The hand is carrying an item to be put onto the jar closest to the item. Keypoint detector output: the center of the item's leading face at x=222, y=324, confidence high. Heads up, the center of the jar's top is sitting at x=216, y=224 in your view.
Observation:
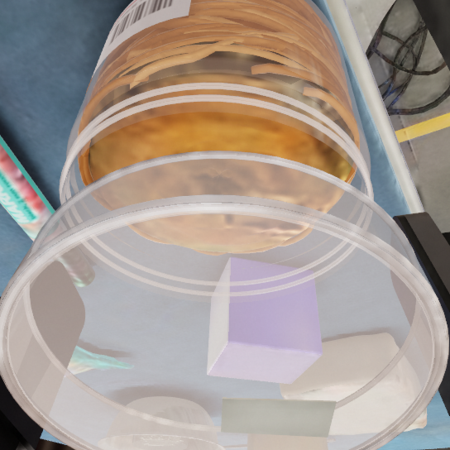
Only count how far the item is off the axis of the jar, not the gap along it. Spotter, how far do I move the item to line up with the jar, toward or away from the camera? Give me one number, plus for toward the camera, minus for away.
-3 mm

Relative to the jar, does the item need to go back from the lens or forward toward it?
Back from the lens, 3 mm.

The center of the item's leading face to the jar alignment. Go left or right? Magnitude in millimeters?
left, 3 mm

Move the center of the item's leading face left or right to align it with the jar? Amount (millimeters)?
left, 3 mm

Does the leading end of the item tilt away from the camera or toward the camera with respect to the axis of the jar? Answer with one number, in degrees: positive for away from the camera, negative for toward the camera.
+16

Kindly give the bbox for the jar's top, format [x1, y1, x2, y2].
[59, 95, 373, 297]

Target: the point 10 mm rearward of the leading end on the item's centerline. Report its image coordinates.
x=221, y=364

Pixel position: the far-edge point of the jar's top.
x=214, y=297

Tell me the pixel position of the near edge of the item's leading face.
x=233, y=149

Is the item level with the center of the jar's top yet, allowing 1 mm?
no

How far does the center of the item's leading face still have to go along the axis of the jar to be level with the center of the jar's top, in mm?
29 mm

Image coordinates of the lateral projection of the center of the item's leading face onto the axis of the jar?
x=210, y=329

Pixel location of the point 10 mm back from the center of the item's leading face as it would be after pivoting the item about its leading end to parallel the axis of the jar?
x=220, y=371

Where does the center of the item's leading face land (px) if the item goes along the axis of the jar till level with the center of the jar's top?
x=226, y=217
